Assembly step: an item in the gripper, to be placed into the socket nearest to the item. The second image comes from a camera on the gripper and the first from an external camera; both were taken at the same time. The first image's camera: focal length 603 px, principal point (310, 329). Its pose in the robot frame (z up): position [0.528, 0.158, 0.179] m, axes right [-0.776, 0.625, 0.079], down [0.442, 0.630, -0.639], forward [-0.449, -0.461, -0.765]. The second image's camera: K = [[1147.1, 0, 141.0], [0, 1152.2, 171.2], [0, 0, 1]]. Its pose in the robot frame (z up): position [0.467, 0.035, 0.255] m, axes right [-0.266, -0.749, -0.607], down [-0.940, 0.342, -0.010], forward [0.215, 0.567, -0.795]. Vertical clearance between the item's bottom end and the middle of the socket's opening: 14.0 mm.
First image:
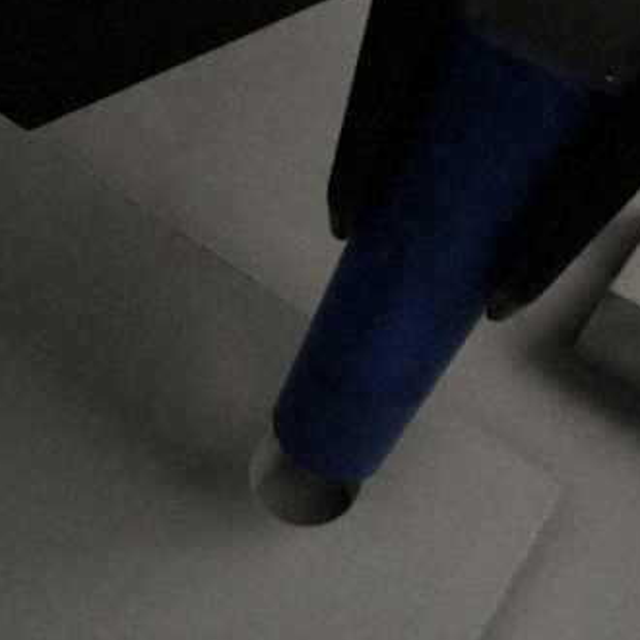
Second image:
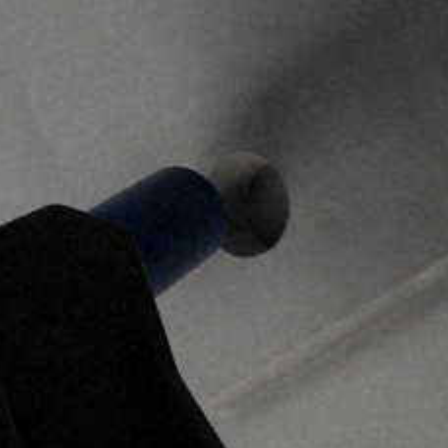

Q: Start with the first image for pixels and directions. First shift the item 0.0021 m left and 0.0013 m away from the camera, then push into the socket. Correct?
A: No. Swing the item's back end 12.6° left and 12.8° toward the camera, pivoting on its leading end. Then make that move, and slide it straight in.
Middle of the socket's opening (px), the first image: (306, 470)
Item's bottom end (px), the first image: (328, 432)
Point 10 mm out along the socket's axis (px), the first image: (311, 436)
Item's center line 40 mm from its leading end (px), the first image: (482, 151)
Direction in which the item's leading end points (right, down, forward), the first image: [-0.32, 0.73, 0.60]
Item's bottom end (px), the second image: (182, 214)
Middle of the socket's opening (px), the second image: (243, 205)
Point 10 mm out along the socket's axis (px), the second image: (208, 205)
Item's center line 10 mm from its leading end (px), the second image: (149, 235)
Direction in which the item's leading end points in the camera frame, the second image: [0.51, -0.28, 0.81]
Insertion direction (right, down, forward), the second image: [0.61, 0.01, 0.79]
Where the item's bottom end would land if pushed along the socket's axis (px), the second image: (232, 212)
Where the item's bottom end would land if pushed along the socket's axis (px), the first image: (319, 480)
